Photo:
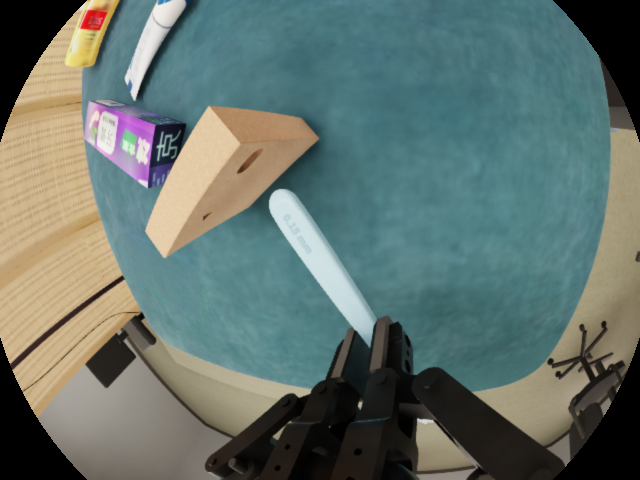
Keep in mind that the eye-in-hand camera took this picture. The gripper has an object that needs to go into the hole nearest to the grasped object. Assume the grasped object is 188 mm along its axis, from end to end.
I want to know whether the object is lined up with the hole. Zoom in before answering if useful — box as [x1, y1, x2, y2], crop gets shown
[190, 110, 350, 270]
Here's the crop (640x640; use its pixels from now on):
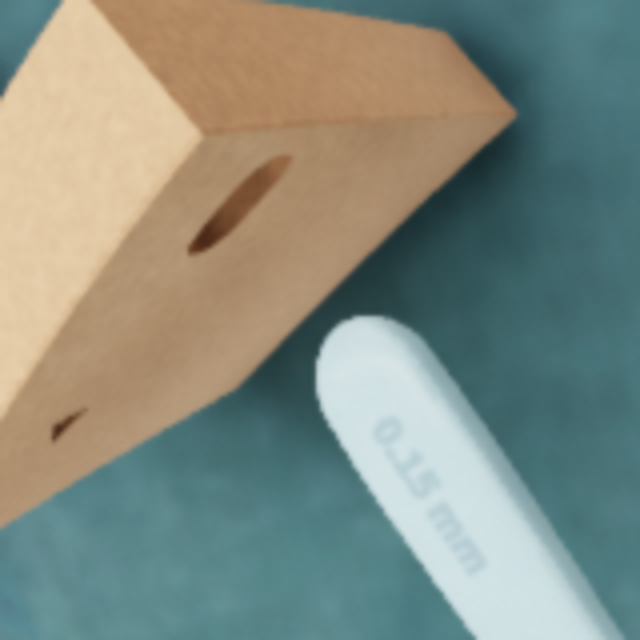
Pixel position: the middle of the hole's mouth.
[238, 205]
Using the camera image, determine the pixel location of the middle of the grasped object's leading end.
[340, 324]
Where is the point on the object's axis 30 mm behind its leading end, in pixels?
[483, 545]
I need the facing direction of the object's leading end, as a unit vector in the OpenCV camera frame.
[-0.54, -0.83, -0.15]
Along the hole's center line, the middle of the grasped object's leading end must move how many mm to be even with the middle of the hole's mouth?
16.4 mm
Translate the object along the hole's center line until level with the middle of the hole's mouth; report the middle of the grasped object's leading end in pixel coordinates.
[251, 218]
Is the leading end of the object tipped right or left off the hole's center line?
right
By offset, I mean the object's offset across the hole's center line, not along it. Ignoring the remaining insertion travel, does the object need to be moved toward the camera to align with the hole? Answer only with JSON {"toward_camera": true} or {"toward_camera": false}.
{"toward_camera": true}
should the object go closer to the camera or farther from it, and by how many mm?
closer to the camera, 7.1 mm
